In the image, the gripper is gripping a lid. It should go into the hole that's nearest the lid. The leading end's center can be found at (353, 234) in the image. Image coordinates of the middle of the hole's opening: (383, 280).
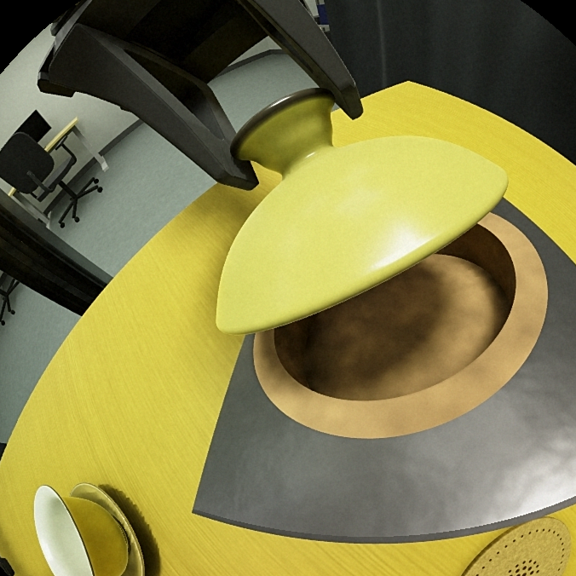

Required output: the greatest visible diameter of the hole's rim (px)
253 px
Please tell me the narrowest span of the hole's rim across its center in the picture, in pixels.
171 px
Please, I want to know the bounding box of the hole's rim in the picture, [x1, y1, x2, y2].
[273, 214, 515, 400]
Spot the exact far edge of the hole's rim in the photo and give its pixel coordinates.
(358, 231)
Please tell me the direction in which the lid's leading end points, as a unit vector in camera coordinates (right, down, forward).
[0.53, 0.78, 0.34]
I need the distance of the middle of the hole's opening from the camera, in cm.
8.2 cm
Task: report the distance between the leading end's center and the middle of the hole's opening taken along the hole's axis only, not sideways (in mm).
20.4 mm
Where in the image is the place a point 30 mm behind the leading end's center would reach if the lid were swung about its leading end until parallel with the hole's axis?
(288, 124)
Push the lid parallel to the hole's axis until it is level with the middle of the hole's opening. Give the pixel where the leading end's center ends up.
(381, 293)
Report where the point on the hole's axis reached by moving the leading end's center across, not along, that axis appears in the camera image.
(355, 222)
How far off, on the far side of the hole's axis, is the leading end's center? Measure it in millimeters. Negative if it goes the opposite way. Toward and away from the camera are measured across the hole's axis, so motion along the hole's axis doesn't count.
-5.6
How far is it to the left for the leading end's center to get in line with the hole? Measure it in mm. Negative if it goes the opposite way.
-2.0
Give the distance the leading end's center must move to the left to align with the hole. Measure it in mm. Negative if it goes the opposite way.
-2.0
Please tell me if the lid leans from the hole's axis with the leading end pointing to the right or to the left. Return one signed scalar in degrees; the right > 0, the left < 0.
3
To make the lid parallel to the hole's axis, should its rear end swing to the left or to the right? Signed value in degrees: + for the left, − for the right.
-3
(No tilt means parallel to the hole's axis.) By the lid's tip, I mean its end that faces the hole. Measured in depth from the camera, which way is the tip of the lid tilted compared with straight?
Toward the camera
